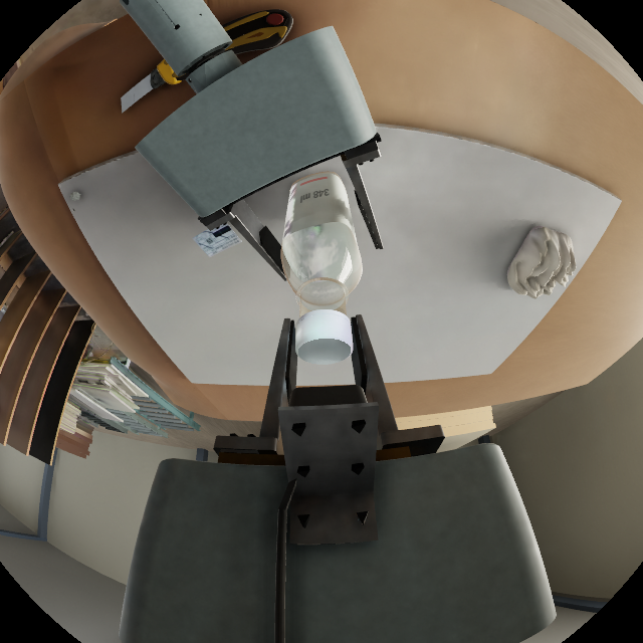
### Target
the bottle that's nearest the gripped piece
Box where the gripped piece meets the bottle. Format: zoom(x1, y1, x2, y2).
zoom(270, 260, 380, 370)
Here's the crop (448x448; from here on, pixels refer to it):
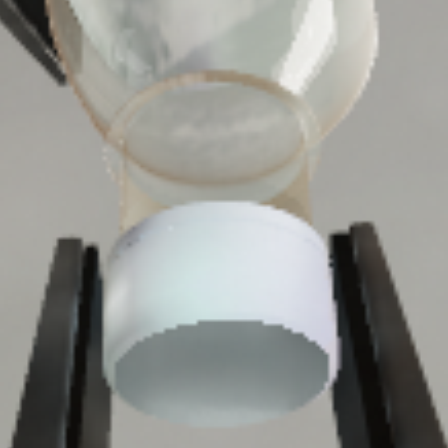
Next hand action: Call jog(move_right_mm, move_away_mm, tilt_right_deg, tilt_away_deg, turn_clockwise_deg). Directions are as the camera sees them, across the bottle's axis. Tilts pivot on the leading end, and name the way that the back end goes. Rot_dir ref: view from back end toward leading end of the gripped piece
jog(0.0, 0.1, -1, -1, 0)
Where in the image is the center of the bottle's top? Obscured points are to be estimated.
x=216, y=238
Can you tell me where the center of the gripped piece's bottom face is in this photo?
x=217, y=270
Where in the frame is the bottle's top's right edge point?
x=313, y=235
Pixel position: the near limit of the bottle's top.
x=214, y=175
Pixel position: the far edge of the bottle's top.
x=218, y=294
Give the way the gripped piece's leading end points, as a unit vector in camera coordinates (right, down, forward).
[-0.03, -0.81, 0.58]
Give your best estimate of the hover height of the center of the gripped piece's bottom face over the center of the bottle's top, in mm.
6.7
